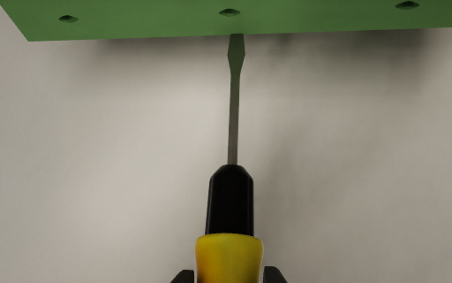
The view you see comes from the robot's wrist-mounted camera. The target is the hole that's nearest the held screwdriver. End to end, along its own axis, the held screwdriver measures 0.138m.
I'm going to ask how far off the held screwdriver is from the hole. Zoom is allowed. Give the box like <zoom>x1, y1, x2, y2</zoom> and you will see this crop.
<zoom>140, 0, 300, 160</zoom>
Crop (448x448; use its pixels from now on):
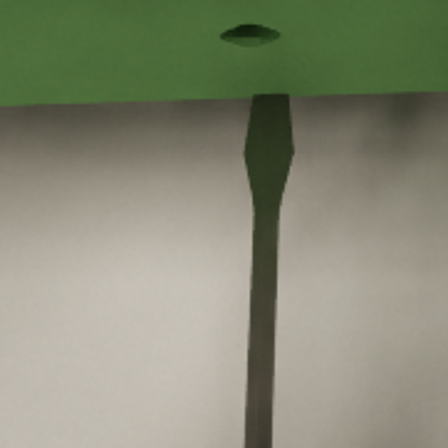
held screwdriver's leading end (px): (270, 94)
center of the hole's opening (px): (250, 35)
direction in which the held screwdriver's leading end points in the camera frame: [0.04, -0.90, 0.43]
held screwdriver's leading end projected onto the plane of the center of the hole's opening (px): (271, 81)
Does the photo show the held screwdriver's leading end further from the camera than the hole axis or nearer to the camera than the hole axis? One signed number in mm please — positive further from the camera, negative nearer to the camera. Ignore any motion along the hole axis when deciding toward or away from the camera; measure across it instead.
7.1
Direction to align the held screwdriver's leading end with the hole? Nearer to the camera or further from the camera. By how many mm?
nearer, 7.1 mm
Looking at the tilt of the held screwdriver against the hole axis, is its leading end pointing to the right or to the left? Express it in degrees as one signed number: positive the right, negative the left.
-1
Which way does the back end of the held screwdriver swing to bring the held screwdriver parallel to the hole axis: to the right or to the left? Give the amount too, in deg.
left, 1°
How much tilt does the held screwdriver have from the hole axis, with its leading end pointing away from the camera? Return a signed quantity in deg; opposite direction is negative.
-1
